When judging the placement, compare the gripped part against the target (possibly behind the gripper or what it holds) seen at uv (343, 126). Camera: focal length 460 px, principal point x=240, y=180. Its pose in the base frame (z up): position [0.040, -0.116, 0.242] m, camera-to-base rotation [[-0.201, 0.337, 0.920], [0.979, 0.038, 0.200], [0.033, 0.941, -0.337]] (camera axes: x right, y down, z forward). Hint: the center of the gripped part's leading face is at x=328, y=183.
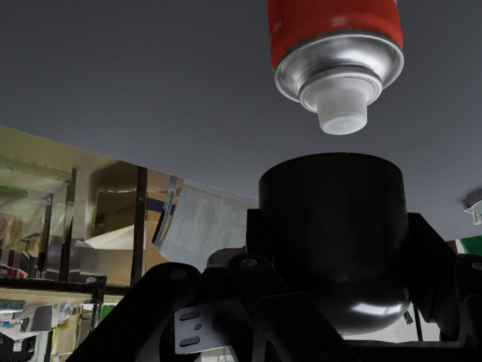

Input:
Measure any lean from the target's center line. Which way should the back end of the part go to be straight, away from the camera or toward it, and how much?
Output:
Away from the camera, 4 degrees.
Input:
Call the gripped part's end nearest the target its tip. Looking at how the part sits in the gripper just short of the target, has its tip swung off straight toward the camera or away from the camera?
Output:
Its tip has swung 4° away from the camera.
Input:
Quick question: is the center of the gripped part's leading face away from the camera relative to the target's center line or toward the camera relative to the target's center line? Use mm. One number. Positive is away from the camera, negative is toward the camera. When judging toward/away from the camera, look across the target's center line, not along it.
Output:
1.2
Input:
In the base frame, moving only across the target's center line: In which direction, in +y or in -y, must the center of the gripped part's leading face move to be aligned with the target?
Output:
+y
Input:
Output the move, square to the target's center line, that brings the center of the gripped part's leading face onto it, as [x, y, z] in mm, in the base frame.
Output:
[-4.4, 6.6, 0.0]
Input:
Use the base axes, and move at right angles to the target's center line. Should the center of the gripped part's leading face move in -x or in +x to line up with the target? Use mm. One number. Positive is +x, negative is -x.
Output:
-4.4
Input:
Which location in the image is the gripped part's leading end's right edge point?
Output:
x=402, y=178
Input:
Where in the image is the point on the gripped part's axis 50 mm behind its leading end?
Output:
x=337, y=324
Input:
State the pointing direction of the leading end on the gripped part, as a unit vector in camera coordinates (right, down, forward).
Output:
[0.02, -0.92, 0.40]
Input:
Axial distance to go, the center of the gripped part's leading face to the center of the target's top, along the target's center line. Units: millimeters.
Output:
22.1 mm
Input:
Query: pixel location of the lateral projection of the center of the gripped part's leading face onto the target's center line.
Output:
x=350, y=180
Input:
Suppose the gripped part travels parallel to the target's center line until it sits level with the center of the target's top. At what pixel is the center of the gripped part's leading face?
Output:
x=323, y=130
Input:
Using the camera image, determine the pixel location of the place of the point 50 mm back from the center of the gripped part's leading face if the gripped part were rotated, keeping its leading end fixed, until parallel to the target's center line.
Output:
x=343, y=325
